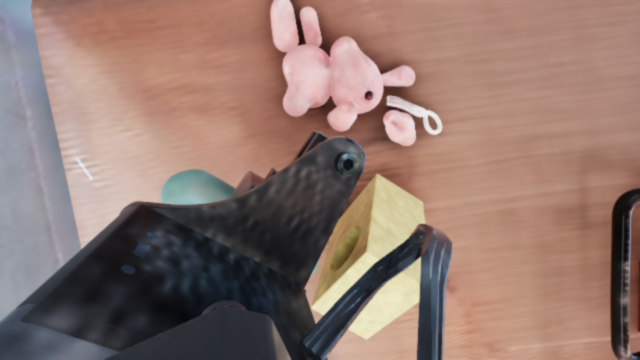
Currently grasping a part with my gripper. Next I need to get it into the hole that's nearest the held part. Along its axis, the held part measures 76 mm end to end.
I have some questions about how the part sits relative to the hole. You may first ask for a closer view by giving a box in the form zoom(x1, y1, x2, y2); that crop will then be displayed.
zoom(120, 50, 430, 360)
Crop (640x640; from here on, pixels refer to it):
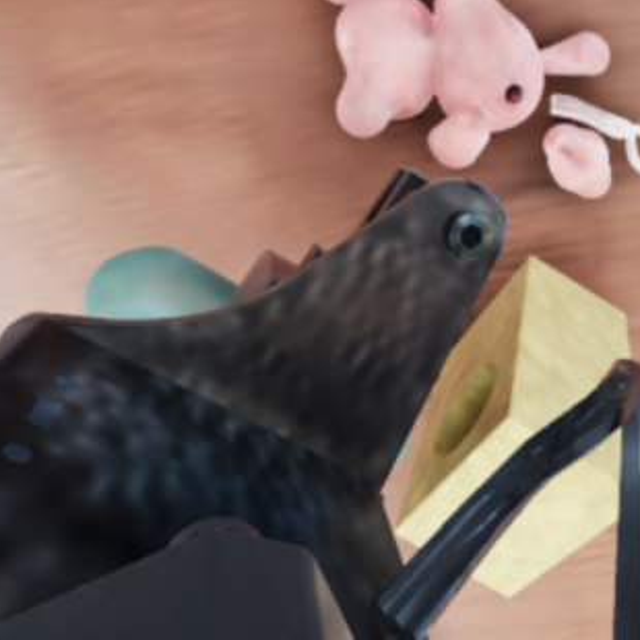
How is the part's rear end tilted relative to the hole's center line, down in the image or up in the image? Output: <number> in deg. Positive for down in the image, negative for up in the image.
-1
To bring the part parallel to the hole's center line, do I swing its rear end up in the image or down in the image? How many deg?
Down, 1°
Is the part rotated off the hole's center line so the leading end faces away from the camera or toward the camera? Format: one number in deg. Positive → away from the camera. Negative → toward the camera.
10
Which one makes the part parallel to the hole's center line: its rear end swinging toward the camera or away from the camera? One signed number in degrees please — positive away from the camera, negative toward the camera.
10
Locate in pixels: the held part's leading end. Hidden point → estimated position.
(400, 452)
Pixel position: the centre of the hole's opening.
(464, 410)
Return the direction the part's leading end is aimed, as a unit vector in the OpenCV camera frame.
[0.79, 0.56, 0.26]
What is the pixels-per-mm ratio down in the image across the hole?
4.2
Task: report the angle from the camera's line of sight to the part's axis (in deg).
67°
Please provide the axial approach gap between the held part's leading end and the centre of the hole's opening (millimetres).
8.7 mm
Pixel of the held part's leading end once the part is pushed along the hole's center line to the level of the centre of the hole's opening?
(432, 470)
